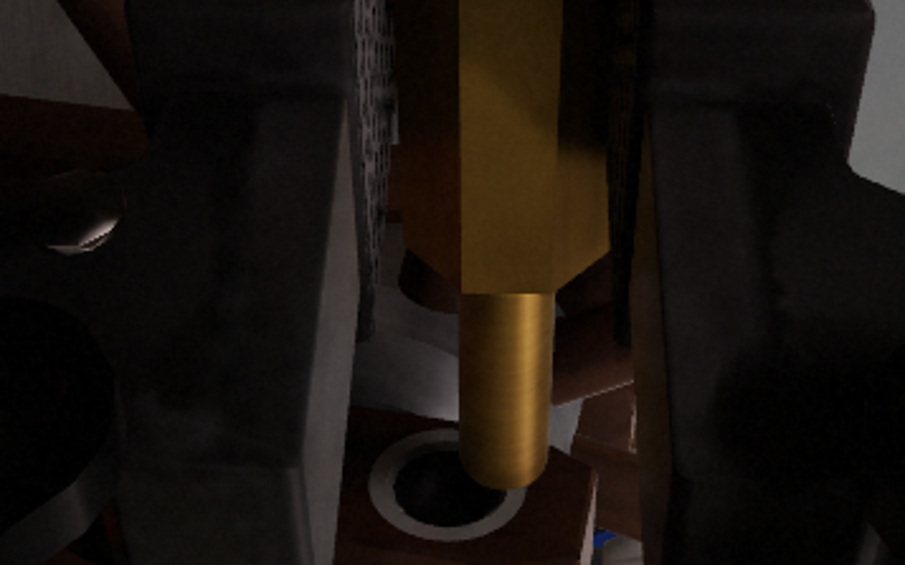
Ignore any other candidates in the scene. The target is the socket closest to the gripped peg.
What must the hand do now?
Swing the gripped peg's tail end 13 degrees to the far side, pivoting on its leading end. Move the gripped peg 3.2 mm left. Then slide it straight in.
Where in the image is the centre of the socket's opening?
(447, 484)
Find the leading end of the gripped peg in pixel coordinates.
(503, 461)
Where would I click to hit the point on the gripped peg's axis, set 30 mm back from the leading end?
(510, 67)
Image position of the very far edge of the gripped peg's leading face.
(502, 424)
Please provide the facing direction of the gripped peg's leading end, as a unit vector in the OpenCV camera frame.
[0.02, 0.77, 0.64]
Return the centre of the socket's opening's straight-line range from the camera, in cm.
10.1 cm
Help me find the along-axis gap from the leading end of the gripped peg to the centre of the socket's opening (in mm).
1.9 mm
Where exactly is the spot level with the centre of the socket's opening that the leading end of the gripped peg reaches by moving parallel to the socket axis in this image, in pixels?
(503, 487)
